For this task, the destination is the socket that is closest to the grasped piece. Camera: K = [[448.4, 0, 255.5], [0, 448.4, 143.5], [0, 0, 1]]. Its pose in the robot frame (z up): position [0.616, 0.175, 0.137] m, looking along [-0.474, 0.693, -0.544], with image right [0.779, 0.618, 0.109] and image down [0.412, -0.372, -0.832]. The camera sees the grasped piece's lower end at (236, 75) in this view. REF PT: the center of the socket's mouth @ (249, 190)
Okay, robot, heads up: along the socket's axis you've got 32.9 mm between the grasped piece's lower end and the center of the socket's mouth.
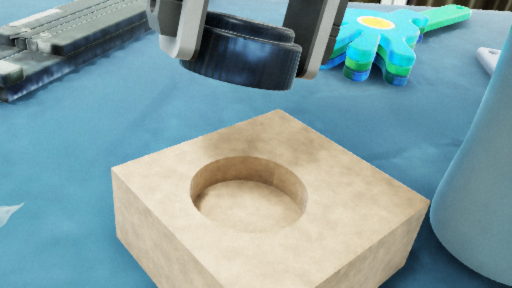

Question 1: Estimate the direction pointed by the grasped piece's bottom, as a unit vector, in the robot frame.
[0.08, -0.30, -0.95]
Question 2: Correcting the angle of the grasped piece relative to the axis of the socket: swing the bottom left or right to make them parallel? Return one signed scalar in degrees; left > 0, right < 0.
-6.7
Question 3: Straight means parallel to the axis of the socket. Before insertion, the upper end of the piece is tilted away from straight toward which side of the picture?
Right
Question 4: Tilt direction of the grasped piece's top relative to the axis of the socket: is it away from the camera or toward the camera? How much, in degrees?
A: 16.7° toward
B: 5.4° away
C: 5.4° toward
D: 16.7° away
D
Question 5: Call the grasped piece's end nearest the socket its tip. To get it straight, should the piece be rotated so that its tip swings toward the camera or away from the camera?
Away from the camera
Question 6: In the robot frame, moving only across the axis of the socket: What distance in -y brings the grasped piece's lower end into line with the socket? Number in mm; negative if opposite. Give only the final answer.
13
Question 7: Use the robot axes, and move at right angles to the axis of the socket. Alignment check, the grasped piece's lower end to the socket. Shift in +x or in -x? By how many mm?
+x, 22 mm
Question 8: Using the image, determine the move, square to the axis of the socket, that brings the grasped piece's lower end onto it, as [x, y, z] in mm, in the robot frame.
[21.6, -13.4, 0.0]
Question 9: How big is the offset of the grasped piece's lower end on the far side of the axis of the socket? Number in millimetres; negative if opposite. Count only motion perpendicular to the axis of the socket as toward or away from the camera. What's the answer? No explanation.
24
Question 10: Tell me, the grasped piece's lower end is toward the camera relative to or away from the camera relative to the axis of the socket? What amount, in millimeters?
away, 24 mm
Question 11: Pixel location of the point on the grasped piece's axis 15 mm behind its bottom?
(245, 34)
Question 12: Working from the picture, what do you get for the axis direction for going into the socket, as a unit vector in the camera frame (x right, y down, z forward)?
[-0.11, 0.83, 0.54]
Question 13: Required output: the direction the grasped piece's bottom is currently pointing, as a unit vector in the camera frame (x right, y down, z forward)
[-0.23, 0.93, 0.27]
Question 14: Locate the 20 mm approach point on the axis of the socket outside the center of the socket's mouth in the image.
(255, 143)
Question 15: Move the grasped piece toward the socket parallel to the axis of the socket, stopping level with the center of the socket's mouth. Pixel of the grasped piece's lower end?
(229, 150)
